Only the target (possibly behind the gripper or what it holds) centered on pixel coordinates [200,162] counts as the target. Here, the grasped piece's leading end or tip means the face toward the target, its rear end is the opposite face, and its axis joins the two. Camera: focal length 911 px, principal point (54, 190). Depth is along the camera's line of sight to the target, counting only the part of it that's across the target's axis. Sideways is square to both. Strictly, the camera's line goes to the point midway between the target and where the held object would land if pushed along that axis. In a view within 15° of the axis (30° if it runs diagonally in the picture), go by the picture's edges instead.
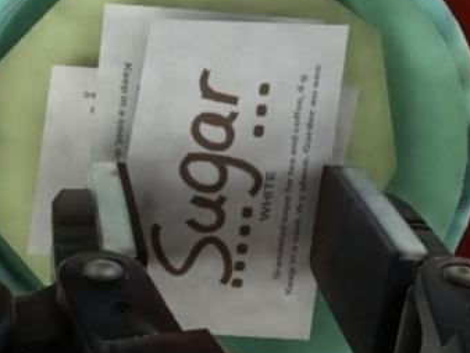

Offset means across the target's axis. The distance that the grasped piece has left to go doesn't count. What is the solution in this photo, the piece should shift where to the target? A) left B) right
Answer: A
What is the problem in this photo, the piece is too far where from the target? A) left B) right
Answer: B
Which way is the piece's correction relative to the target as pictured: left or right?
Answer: Left
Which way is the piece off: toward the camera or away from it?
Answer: Away from the camera, 1.6 mm.
